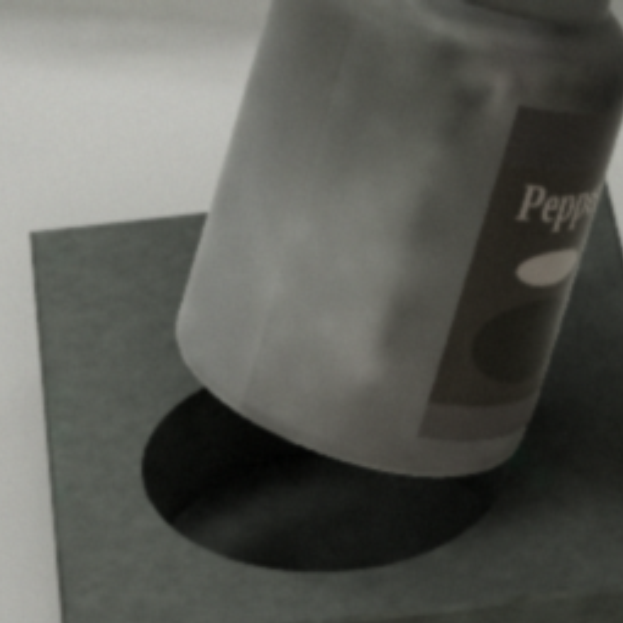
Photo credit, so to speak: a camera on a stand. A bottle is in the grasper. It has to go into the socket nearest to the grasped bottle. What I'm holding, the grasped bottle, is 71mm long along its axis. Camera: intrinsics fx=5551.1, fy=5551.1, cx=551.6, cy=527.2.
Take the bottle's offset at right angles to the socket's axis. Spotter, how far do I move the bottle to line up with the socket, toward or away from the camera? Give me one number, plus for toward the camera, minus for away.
+1.7 mm
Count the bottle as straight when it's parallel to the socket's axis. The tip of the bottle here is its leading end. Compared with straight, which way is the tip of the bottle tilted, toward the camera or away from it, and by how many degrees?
Toward the camera, 11°
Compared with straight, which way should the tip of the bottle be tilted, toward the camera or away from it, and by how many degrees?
Away from the camera, 11°
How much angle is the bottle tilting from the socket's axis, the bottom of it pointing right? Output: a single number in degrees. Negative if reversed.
-22
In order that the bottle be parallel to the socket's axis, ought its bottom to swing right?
Yes
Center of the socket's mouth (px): (326, 461)
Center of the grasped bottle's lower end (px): (344, 396)
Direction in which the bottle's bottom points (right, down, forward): [-0.30, 0.88, 0.38]
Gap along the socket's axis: 7.9 mm
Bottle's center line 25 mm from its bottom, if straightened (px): (327, 218)
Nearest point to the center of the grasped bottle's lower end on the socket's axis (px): (320, 406)
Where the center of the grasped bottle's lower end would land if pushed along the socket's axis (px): (349, 450)
